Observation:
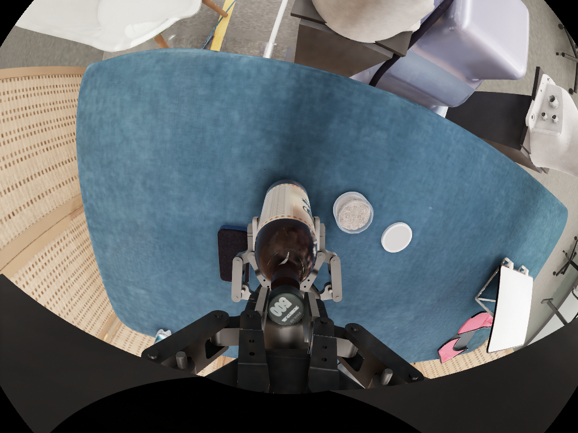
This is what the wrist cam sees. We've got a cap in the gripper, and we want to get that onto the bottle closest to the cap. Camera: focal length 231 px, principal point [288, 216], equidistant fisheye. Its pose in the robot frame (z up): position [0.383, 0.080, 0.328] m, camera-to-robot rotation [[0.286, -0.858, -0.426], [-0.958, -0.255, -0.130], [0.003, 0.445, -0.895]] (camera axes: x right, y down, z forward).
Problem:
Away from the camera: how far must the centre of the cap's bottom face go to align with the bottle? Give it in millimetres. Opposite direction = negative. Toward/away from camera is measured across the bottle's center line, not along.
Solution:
-4.5

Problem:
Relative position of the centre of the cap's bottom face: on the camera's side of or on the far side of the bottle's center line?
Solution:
Far side

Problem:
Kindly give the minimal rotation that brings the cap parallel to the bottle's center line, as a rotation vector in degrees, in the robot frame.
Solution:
[6, -21, 0]

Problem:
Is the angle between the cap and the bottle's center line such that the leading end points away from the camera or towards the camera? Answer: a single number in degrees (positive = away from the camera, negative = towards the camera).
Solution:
22

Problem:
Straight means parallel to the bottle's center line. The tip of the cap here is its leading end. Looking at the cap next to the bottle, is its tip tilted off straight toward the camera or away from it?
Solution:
Its tip is tilted off away from the camera.

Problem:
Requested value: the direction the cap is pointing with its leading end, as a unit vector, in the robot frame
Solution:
[-0.36, -0.10, -0.93]

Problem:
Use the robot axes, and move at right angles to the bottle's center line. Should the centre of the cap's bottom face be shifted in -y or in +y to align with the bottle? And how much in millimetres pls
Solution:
1.8 mm +y

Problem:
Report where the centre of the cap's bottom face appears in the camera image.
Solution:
[285, 300]

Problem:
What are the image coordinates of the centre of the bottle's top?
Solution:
[285, 287]

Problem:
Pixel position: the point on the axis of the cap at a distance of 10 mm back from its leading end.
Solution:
[285, 306]

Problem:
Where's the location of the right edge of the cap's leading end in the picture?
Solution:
[303, 300]

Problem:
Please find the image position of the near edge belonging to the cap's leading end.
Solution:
[286, 284]

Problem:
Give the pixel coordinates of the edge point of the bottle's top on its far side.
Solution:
[285, 297]

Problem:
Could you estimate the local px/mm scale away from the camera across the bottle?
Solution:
0.9

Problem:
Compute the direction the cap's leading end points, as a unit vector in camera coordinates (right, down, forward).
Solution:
[-0.01, -0.08, 1.00]

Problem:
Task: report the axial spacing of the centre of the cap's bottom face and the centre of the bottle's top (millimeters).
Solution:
10.7

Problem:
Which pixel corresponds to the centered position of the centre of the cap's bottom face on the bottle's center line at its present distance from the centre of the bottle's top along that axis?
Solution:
[285, 297]

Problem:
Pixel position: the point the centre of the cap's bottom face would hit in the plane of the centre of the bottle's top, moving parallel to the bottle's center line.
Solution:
[286, 291]
